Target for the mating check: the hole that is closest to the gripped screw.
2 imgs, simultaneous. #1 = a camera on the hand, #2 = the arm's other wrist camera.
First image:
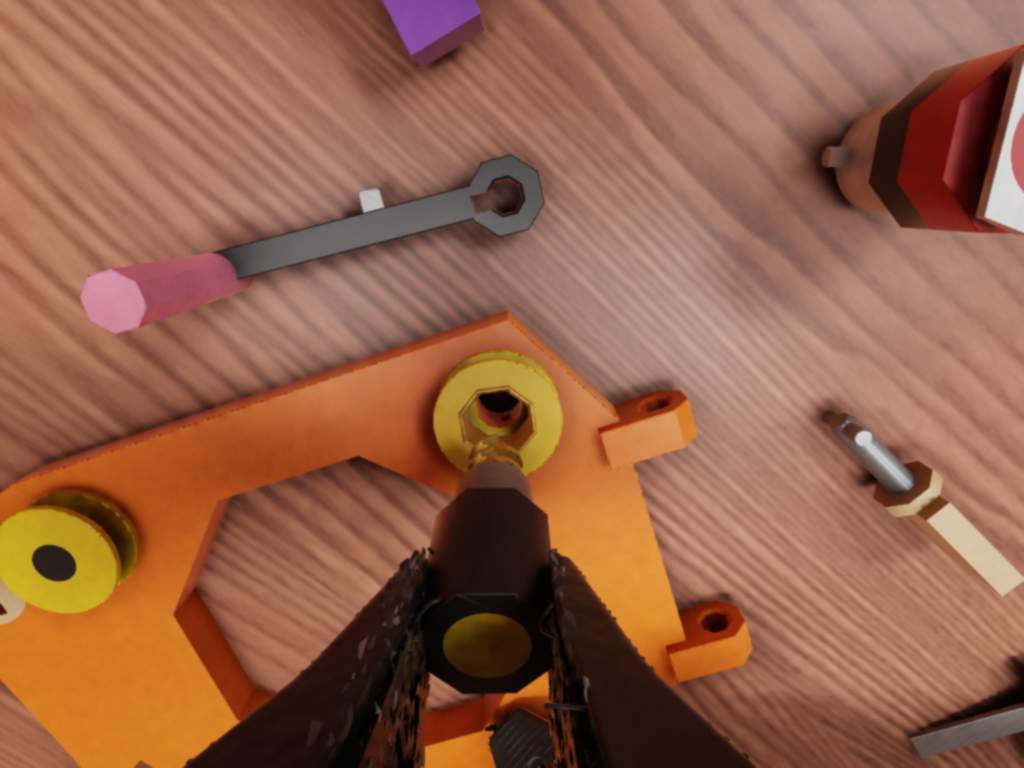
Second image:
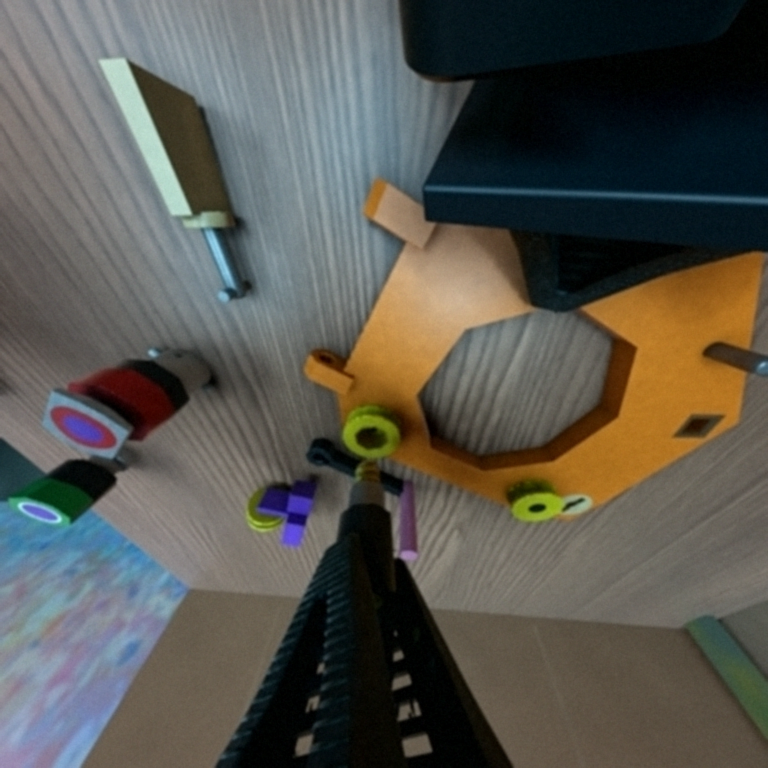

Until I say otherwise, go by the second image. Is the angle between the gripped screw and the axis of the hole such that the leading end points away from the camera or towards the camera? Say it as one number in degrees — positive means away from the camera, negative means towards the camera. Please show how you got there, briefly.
If it were straight, the gripped screw would be seen about 52° from end-on
It's seen about 47° from end-on
Its rear end leans 52 - 47 = 5° towards the camera, so its leading end points away from the camera
=> 5
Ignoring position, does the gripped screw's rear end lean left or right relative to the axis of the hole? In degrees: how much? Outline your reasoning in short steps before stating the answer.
Leading end at [368, 466]
30 mm back along its center line: [365, 524]
If it were straight, that would be at [359, 527]
The difference has a component of 6.2 px right
At about 2.47 px/mm, that's 6.2 / 2.47 = 2.5 mm
Its rear end leans asin(2.5 / 30) = 5° that way, so its leading end points left
=> right, 5 deg
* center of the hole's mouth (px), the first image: [497, 423]
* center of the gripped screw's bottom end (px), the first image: [495, 455]
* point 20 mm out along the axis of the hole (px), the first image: [496, 455]
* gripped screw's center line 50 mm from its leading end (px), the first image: [488, 627]
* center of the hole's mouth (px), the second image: [371, 439]
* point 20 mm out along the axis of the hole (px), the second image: [367, 467]
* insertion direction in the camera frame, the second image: [0.06, -0.53, 0.85]
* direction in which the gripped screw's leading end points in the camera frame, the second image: [-0.03, -0.46, 0.89]
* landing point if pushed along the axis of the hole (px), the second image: [371, 439]
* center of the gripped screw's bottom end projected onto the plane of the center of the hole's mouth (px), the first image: [496, 424]
